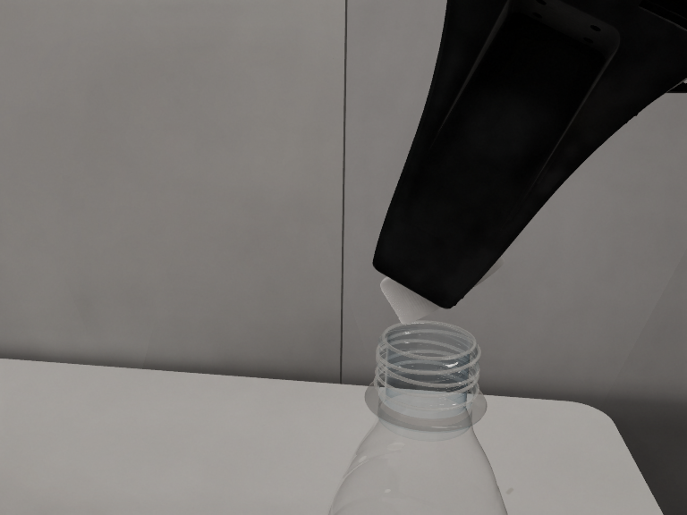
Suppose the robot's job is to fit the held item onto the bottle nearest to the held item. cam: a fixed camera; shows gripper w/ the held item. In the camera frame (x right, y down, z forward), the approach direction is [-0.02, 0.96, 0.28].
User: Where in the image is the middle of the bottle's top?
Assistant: (428, 337)
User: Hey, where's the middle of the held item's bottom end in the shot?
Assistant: (452, 291)
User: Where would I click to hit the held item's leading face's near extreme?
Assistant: (446, 304)
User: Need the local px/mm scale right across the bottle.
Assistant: 3.9
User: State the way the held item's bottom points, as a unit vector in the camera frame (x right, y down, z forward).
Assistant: [0.53, 0.85, -0.02]
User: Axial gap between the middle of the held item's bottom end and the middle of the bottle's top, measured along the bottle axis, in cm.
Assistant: 1.1 cm
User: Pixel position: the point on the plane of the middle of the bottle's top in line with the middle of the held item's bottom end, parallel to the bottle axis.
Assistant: (449, 330)
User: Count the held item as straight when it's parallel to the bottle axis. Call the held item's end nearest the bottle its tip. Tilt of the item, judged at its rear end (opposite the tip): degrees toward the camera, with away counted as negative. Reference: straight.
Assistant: -11°
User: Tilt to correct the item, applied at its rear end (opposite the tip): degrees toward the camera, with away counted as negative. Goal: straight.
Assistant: 11°
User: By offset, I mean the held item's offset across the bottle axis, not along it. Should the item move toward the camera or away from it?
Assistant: toward
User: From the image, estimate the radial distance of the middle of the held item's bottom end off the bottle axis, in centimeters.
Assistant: 0.8 cm
